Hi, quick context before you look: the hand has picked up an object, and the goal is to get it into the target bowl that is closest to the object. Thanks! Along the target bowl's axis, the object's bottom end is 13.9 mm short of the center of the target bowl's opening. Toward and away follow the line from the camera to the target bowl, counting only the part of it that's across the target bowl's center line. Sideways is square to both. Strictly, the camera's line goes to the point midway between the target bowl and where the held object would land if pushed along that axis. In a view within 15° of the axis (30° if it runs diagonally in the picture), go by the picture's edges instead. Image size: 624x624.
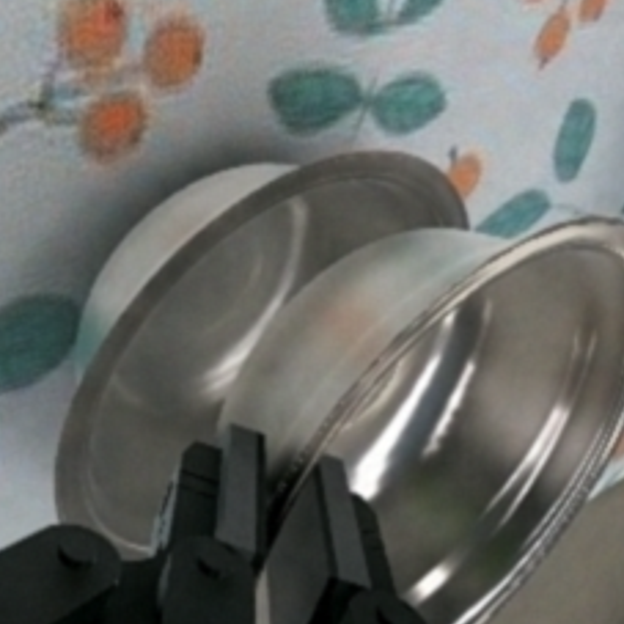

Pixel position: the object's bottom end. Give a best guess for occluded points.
[340, 369]
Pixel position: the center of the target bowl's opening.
[292, 374]
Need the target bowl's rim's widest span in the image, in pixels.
467
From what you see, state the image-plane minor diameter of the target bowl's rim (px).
249
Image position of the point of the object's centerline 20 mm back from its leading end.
[395, 419]
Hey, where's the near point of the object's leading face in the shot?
[280, 306]
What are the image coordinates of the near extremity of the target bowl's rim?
[183, 273]
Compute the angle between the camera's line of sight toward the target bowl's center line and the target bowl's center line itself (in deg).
58
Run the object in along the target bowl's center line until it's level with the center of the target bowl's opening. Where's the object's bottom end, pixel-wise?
[306, 336]
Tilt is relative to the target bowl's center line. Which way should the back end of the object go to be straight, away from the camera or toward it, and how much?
Away from the camera, 2 degrees.
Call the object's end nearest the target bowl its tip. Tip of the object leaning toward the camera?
No
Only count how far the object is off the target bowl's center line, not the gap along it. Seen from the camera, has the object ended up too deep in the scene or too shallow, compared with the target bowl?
Too shallow
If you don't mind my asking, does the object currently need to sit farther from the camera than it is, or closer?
farther
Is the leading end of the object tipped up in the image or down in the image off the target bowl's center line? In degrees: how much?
1° down
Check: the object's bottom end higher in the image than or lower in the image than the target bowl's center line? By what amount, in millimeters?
9.6 mm higher
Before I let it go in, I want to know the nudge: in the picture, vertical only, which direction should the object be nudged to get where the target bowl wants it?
Down
